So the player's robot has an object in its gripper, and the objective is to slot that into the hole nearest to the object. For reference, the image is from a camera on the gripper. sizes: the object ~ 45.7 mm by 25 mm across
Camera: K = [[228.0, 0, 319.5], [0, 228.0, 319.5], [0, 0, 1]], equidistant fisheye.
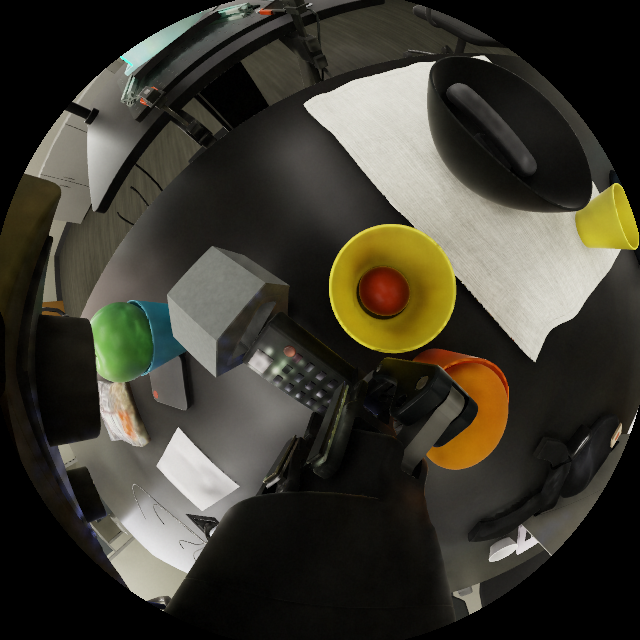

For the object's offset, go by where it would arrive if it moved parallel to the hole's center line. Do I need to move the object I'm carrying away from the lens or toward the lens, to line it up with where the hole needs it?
I need to move it toward the lens.

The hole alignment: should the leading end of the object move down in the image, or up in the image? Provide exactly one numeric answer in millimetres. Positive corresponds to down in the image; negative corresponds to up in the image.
-0.7

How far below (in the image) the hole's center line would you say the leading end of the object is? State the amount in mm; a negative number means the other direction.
+0.7

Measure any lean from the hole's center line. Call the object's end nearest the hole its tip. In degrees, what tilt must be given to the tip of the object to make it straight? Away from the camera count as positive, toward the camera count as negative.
+14°

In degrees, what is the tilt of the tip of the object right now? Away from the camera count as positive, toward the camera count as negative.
-14°

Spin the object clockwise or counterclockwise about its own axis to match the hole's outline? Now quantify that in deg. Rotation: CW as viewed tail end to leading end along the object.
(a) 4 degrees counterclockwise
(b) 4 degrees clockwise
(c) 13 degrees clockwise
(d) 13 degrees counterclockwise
c

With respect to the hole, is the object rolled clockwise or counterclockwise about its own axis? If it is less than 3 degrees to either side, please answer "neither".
Counterclockwise

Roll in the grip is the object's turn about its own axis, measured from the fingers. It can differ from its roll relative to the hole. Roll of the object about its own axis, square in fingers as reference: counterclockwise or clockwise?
Counterclockwise

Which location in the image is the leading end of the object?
[259, 335]

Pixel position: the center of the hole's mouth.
[253, 330]

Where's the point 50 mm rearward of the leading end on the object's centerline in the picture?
[312, 375]

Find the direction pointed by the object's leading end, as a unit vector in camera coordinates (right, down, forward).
[-0.78, -0.62, -0.12]

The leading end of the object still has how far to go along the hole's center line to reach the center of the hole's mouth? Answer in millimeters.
3.7 mm
